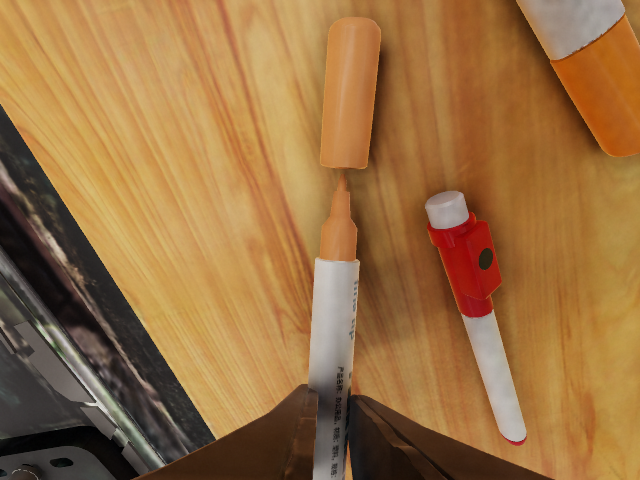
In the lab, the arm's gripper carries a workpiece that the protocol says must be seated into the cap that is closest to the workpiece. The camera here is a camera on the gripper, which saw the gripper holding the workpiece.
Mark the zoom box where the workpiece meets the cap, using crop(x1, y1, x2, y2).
crop(260, 120, 420, 280)
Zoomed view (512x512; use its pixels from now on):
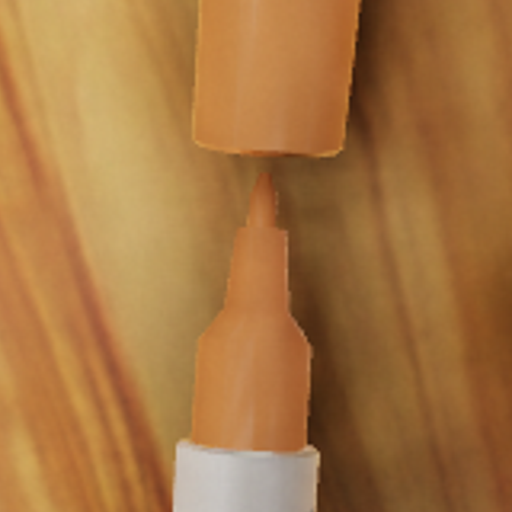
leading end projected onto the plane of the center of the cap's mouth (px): (267, 145)
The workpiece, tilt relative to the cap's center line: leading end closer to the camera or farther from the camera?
farther
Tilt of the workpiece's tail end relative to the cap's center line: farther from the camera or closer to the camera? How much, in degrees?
19.1° closer
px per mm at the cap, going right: 11.8
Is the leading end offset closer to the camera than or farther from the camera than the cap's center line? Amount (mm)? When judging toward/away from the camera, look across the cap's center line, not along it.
Can't tell exactly from this view: somewhere between 4.0 mm closer and 7.0 mm farther. A closer look or another angle would help.
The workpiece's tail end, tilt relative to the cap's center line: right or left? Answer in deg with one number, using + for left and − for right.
-1.3
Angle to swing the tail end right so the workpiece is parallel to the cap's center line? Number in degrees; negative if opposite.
-1.3
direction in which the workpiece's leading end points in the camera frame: [0.06, -1.00, -0.05]
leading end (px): (264, 173)
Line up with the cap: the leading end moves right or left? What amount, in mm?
0.0 mm
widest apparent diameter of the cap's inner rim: 128 px
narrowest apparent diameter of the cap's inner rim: 14 px
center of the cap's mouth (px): (267, 148)
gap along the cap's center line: 2.4 mm
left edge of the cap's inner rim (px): (202, 144)
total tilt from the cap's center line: 19.1°
